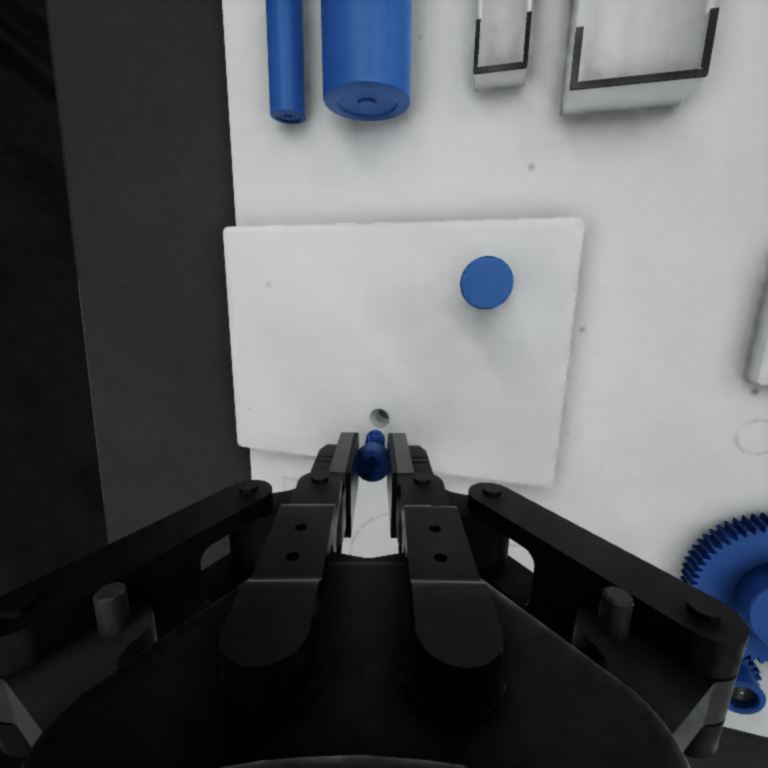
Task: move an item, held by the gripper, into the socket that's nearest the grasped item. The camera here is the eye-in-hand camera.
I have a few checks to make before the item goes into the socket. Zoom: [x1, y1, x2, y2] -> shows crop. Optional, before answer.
[310, 370, 410, 470]
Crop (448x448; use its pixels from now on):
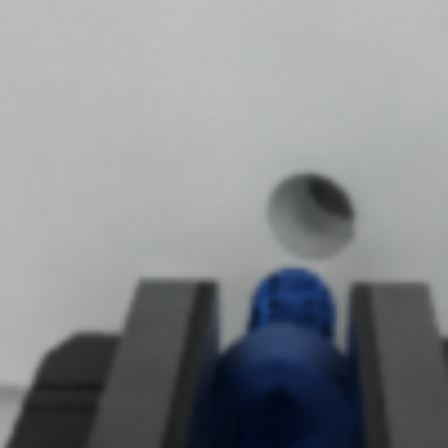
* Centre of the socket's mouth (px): (309, 217)
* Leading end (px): (293, 307)
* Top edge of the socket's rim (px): (309, 174)
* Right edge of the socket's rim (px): (353, 221)
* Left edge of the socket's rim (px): (266, 214)
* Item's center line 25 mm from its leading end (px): (280, 415)
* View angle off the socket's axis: 24 degrees
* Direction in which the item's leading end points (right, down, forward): [0.02, -0.23, 0.97]
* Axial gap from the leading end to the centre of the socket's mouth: 9 mm
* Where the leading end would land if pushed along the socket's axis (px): (319, 277)
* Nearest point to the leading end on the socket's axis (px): (283, 245)
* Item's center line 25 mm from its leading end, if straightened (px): (207, 409)
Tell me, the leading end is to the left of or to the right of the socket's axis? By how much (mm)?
Right, 1 mm
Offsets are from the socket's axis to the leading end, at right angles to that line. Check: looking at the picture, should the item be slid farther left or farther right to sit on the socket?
Farther left
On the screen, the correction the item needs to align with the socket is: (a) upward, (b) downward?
(a) upward
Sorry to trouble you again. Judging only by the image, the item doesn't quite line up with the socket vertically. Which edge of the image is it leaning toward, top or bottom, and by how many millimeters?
Bottom, 6 mm
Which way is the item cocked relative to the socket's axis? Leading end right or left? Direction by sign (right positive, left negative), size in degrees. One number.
-14
